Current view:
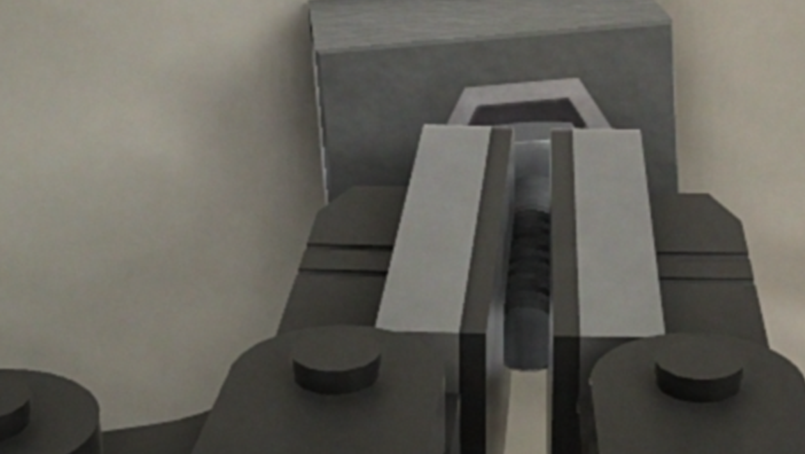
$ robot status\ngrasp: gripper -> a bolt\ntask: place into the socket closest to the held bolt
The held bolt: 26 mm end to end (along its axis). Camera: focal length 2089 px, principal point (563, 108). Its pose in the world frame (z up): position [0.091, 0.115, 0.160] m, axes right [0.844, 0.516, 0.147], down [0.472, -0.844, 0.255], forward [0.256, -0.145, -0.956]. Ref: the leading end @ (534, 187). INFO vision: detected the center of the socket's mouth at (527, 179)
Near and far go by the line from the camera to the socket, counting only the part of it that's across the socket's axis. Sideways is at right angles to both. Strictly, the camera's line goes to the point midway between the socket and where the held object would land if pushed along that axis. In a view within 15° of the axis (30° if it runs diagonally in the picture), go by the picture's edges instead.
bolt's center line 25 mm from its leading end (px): (527, 329)
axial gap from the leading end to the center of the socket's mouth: 2.3 mm
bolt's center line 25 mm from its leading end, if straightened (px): (581, 289)
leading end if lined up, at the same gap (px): (530, 187)
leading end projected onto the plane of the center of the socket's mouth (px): (530, 179)
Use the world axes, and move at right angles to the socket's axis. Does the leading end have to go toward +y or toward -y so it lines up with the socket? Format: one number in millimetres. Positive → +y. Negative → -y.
-0.1
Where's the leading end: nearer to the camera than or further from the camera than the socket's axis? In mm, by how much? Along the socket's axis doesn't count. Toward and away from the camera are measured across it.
further, 0.1 mm
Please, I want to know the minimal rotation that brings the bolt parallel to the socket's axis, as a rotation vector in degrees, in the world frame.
[-10, 4, 0]
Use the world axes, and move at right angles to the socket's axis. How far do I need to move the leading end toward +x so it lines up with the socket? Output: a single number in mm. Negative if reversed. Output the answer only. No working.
-0.2
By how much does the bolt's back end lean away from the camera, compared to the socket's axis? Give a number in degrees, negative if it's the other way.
3
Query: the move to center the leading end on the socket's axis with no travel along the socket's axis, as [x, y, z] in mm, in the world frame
[-0.2, -0.1, 0.0]
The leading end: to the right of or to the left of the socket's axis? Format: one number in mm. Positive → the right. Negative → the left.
0.2
